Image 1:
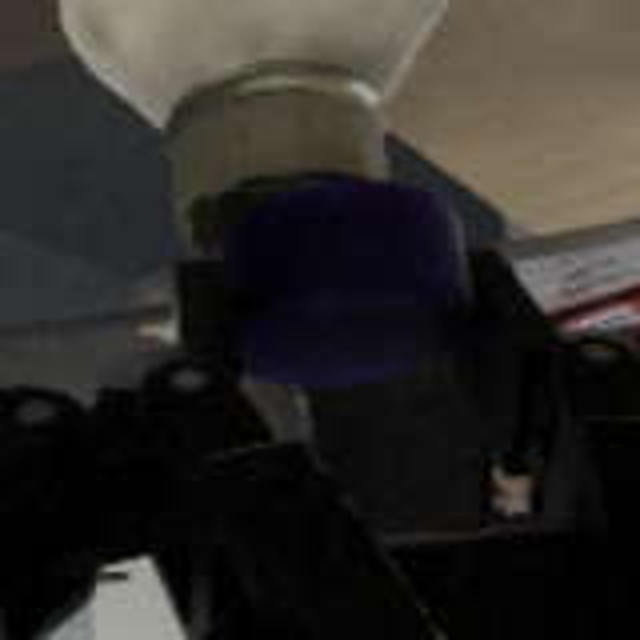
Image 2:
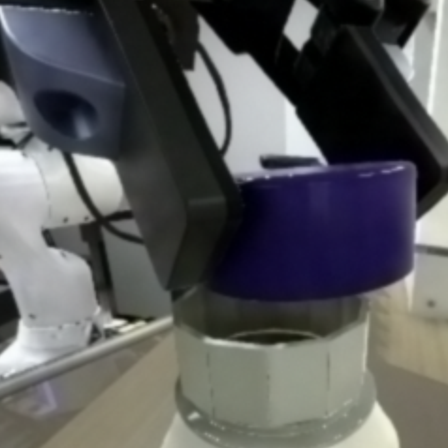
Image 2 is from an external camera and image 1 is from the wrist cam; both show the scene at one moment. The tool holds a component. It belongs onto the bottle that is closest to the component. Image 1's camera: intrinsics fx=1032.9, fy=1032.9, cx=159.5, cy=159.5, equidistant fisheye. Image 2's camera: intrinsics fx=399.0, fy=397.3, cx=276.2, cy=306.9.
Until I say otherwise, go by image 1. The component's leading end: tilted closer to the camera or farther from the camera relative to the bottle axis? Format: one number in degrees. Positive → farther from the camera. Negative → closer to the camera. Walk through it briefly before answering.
If it were straight, the component would be seen about 67° from end-on
It's seen about 63° from end-on
Its back end leans 67 - 63 = 4° closer to the camera, so its leading end points farther from the camera
Final answer: 4

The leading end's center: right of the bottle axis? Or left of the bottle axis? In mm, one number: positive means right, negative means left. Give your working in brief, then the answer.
Leading end at [336, 243], bottle at [286, 222]
Gap along the axis ≈ 4.9 mm
Pushed straight on, it lands at [332, 217]
Its miss has a component of 46.1 px right
Scale that way ≈ 6.05 px/mm
Offset = 46.1 / 6.05 = 7.6 mm
Final answer: 7.6
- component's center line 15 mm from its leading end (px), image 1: [347, 328]
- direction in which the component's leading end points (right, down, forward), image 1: [-0.04, -0.85, 0.53]
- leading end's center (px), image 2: [299, 267]
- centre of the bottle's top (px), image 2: [271, 301]
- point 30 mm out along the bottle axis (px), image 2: [264, 123]
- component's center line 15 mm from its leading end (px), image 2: [295, 186]
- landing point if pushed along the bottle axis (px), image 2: [299, 290]
